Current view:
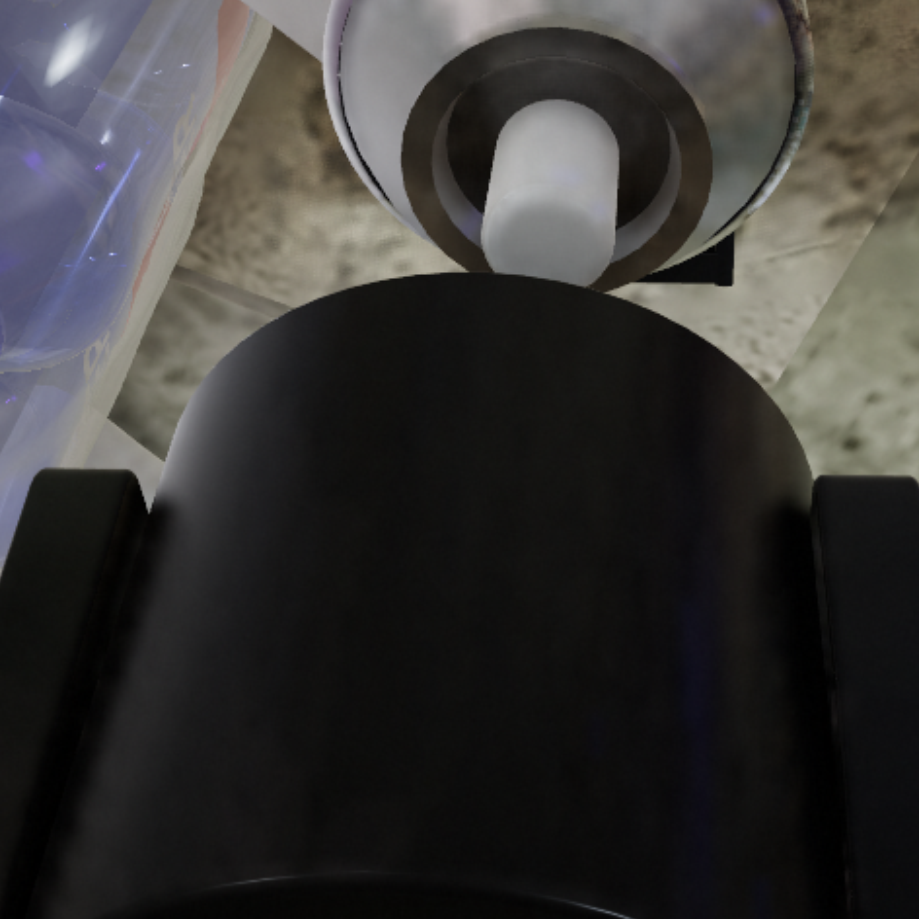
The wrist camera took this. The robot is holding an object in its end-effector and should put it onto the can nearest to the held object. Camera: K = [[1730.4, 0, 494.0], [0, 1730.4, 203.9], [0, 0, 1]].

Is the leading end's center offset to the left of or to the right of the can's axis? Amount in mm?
left, 1.9 mm
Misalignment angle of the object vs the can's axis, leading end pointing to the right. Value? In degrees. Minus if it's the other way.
-1
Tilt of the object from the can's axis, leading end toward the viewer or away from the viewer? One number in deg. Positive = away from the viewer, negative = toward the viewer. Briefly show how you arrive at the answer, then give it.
Leading end at (489, 521)
30 mm back along its center line: (454, 863)
If it were straight, that would be at (447, 835)
The difference has a component of 28.4 px away from the viewer
At about 10.03 px/mm, that's 28.4 / 10.03 = 2.8 mm
Its tail end leans asin(2.8 / 30) = 5° that way, so its leading end points toward the viewer
=> -5
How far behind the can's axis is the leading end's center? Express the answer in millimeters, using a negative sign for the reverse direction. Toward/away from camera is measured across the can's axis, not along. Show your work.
Leading end at (489, 521), can at (546, 247)
Gap along the axis ≈ 25.7 mm
Pushed straight on, it lands at (514, 332)
Its miss has a component of 88.4 px away from the viewer
Scale that way ≈ 9.11 px/mm
Offset = 88.4 / 9.11 = 9.7 mm
=> 9.7
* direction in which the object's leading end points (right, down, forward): [0.07, -0.60, 0.80]
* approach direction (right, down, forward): [0.09, -0.52, 0.85]
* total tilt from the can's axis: 6 degrees
